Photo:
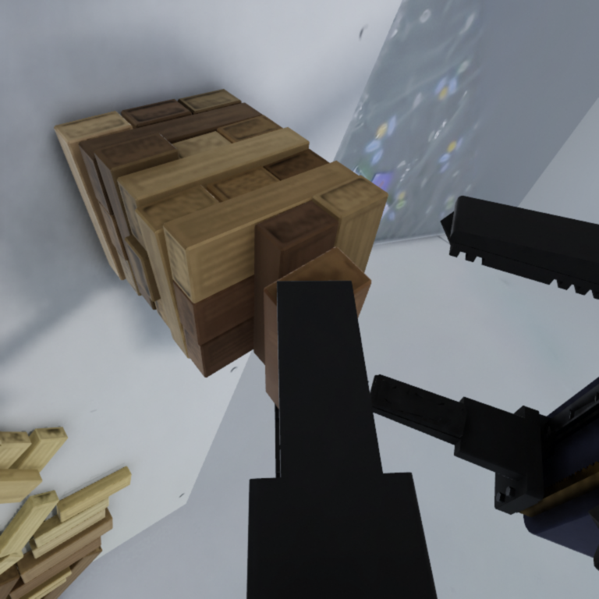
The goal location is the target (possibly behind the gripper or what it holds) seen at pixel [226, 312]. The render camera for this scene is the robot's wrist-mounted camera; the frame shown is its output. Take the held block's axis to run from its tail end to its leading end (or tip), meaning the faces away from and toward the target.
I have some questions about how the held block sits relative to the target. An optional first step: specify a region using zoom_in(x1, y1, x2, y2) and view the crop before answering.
zoom_in(160, 170, 430, 440)
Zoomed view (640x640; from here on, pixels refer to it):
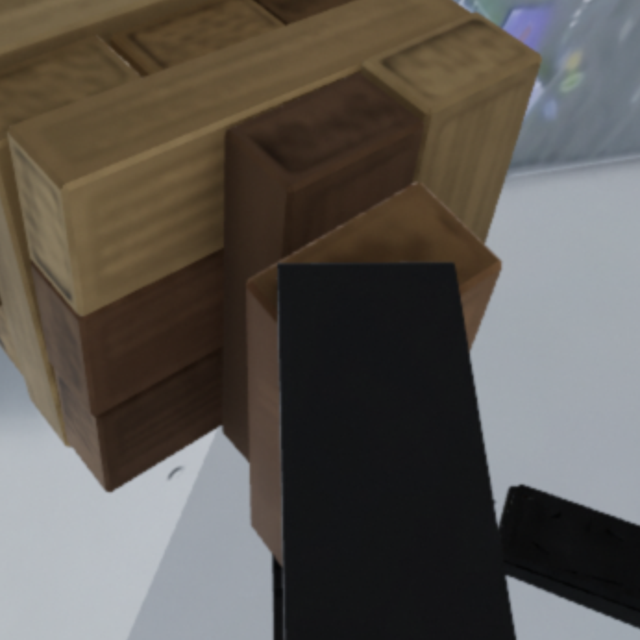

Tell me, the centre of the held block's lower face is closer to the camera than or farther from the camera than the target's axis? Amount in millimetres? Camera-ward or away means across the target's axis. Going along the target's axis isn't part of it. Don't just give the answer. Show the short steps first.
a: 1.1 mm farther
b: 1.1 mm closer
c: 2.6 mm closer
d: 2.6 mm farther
Leading end at (317, 384), target at (158, 337)
Gap along the axis ≈ 23.0 mm
Pushed straight on, it lands at (211, 275)
Its miss has a component of 10.3 px closer to the camera
Scale that way ≈ 3.93 px/mm
Offset = 10.3 / 3.93 = 2.6 mm
=> c

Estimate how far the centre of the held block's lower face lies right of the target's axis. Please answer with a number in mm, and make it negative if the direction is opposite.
11.2

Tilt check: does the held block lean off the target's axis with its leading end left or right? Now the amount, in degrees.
4° right

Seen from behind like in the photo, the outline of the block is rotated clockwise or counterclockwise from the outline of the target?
counterclockwise

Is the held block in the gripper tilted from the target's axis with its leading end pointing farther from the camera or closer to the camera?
Closer
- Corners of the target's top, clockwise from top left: (78, 321), (224, 248), (222, 349), (94, 421)
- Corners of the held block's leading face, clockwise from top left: (242, 278), (419, 175), (360, 445), (248, 523)
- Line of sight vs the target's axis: 57°
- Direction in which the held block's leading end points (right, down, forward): [-0.61, -0.69, 0.39]
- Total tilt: 5°
